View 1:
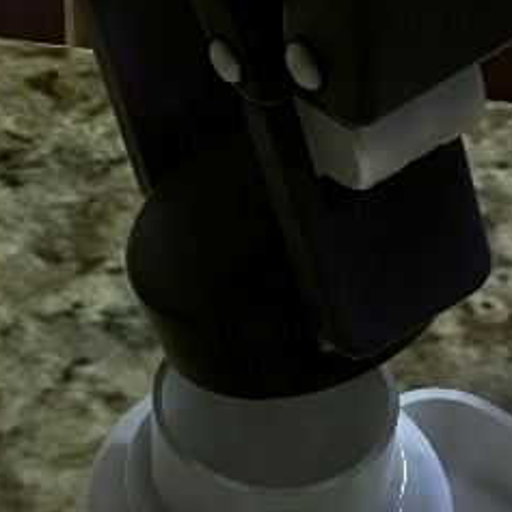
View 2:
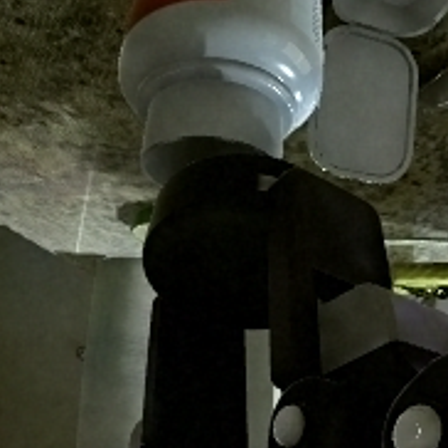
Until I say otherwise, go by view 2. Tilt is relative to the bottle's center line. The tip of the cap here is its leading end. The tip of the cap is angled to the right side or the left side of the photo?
It is angled to the right side.

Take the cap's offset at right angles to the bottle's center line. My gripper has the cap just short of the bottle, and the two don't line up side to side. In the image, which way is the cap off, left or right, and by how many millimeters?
Right, 8.9 mm

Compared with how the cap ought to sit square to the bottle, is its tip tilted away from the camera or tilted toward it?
Away from the camera
